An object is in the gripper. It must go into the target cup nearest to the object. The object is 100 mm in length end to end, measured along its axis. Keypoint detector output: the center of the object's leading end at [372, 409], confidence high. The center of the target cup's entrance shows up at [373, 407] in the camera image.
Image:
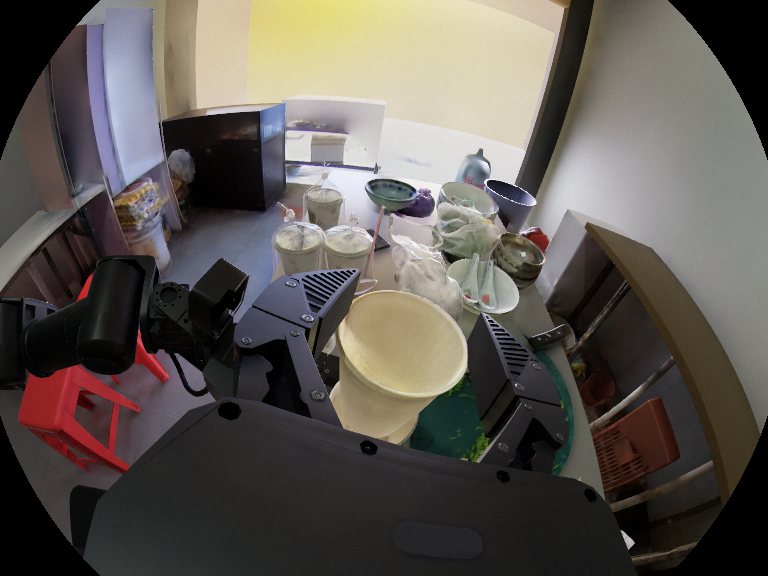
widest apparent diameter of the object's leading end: 62 px
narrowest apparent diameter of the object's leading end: 53 px
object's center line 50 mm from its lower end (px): [386, 380]
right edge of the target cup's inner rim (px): [416, 418]
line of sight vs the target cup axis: 23°
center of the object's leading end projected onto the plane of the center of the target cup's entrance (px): [372, 411]
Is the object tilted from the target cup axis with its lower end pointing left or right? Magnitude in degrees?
left, 4°
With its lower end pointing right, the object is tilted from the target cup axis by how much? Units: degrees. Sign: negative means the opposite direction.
-4
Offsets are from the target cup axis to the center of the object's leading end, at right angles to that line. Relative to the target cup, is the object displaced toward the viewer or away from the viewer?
Toward the viewer
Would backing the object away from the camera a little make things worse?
No
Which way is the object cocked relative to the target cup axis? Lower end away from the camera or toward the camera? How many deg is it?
toward, 5°
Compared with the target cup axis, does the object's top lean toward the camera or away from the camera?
away
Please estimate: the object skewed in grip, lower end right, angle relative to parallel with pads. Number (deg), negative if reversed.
1
